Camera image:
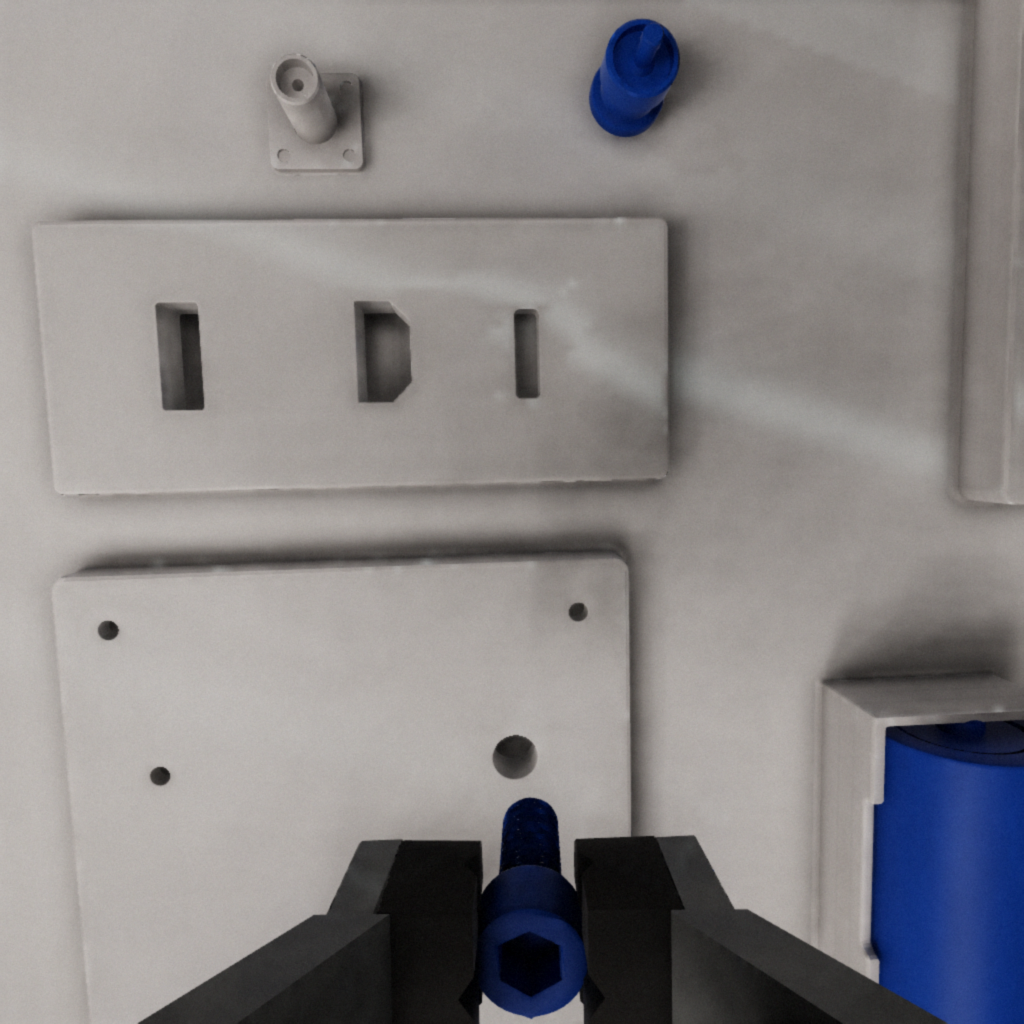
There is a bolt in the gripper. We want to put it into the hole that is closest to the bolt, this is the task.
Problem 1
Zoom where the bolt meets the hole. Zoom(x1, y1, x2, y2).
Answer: zoom(350, 564, 810, 1024)
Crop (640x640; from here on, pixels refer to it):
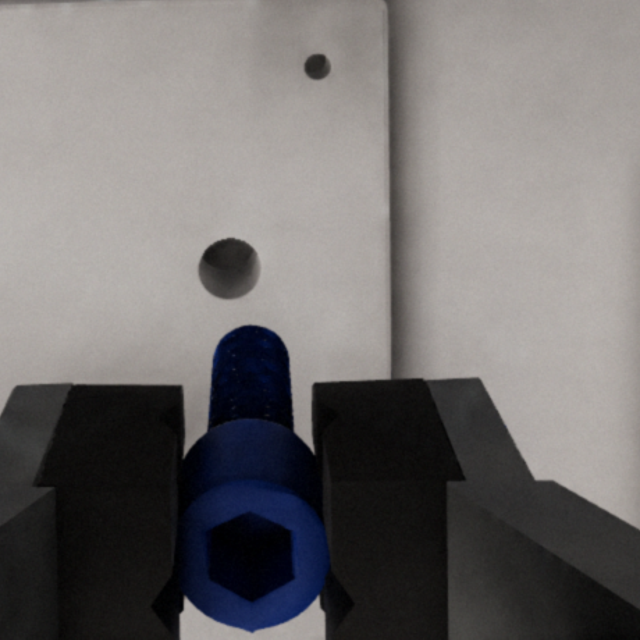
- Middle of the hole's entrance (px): [230, 269]
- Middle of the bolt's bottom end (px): [251, 358]
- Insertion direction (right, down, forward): [-0.06, -0.09, 0.99]
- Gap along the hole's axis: 35 mm
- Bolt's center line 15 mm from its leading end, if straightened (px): [265, 448]
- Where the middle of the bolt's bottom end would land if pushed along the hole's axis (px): [230, 226]
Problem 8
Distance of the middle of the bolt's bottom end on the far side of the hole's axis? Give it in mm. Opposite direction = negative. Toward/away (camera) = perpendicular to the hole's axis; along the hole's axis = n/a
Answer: -6
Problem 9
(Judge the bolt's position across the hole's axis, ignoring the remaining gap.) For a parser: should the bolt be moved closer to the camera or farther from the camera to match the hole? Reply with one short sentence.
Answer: It should be moved farther from the camera.
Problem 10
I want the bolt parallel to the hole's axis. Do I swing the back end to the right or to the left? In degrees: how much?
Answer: 5° right
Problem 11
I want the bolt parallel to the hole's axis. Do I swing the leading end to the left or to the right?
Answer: Left
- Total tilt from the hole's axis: 5°
